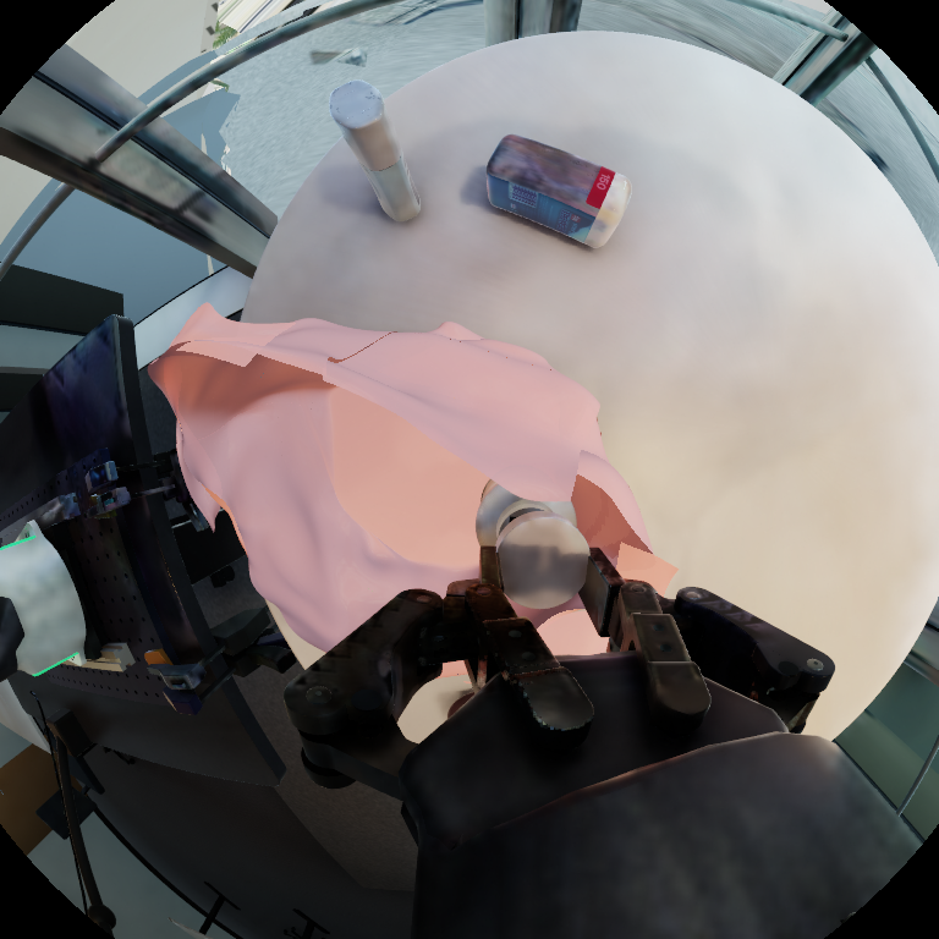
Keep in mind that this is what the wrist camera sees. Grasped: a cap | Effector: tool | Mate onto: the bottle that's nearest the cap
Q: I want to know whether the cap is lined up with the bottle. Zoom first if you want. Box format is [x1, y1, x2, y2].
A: [460, 430, 620, 590]
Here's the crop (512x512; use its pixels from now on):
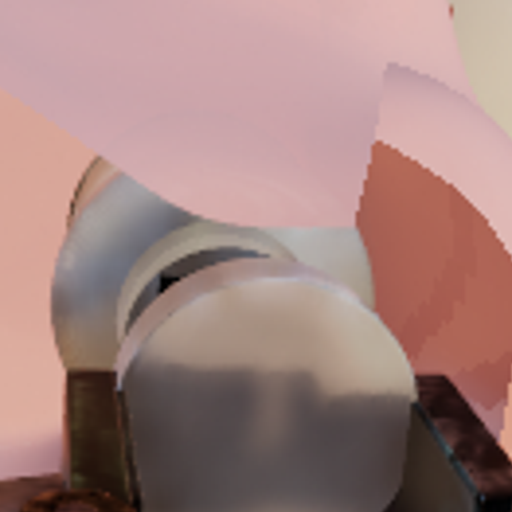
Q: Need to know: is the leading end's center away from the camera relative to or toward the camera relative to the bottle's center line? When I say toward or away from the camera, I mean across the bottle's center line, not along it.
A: away
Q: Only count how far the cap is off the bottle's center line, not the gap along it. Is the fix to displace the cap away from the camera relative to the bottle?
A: No
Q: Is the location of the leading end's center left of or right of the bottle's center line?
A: right
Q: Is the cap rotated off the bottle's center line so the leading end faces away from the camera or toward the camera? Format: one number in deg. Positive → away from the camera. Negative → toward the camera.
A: 0
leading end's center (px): [255, 400]
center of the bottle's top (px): [224, 347]
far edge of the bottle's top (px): [255, 438]
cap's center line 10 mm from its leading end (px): [265, 425]
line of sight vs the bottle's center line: 16 degrees
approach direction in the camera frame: [0.06, -0.10, 0.99]
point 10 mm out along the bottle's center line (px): [230, 366]
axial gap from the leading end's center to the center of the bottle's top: 23.4 mm
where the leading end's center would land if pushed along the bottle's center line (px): [238, 352]
